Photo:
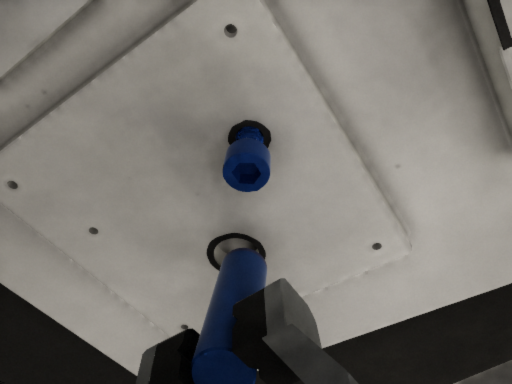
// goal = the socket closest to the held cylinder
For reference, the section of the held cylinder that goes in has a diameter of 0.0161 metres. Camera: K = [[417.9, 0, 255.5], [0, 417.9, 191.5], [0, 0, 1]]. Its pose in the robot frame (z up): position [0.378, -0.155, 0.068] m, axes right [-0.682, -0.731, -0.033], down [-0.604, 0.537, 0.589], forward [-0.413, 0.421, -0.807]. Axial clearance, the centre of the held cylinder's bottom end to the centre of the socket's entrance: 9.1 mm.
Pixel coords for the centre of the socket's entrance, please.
(236, 255)

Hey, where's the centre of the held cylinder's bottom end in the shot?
(244, 267)

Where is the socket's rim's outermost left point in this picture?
(213, 253)

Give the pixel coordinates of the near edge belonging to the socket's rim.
(237, 238)

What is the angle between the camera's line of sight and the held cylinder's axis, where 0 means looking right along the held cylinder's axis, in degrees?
31 deg

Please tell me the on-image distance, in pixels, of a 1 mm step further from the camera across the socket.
1.9

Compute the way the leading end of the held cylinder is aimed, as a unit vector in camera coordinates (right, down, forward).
[0.08, -0.34, 0.94]

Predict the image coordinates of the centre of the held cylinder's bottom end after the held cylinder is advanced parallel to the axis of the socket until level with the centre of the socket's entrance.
(245, 249)

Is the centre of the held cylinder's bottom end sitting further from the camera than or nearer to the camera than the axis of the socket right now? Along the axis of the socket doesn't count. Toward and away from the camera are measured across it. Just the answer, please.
Nearer

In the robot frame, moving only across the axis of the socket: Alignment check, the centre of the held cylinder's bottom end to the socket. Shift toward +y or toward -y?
+y

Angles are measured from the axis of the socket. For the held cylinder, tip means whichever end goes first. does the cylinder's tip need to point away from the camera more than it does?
no

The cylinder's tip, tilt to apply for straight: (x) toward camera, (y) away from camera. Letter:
x

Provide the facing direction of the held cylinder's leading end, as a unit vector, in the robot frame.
[-0.24, 0.15, -0.96]

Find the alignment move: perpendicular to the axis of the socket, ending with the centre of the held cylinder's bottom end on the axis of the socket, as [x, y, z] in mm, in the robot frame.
[0.1, 4.7, 0.0]

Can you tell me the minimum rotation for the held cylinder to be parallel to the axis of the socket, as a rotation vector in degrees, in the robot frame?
[-9, -14, 0]

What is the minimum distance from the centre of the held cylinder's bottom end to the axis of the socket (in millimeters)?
4.7 mm
